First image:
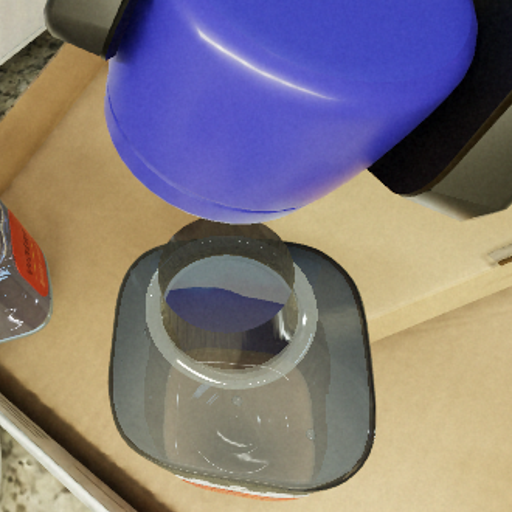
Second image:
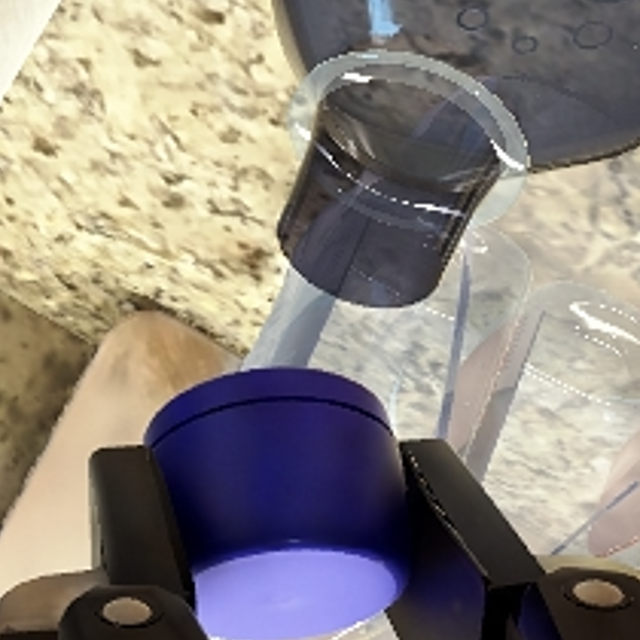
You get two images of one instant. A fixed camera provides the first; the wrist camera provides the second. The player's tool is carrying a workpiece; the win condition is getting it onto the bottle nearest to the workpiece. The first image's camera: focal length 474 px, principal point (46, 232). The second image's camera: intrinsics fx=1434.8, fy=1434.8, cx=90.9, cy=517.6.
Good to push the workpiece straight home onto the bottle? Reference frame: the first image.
No. Tilt the workpiece's tail end 26.3° left and 4.3° away from the camera, pivoting on its leading end. Shift the workpiece 5.9 mm towards the camera. Then guide it straight on.
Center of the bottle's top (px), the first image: (222, 269)
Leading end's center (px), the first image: (215, 122)
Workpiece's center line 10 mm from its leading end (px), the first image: (255, 65)
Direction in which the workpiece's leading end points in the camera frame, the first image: [-0.11, 0.40, 0.91]
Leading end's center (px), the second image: (264, 431)
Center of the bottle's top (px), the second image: (357, 253)
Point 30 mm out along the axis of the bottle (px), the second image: (274, 442)
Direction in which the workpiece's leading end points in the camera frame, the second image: [-0.04, -0.89, 0.46]
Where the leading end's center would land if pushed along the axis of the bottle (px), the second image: (355, 224)
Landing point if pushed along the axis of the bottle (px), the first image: (223, 239)

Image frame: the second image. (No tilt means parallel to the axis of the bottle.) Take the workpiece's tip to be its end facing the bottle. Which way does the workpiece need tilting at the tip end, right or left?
Right

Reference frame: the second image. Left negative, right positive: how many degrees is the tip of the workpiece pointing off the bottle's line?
-25.8°
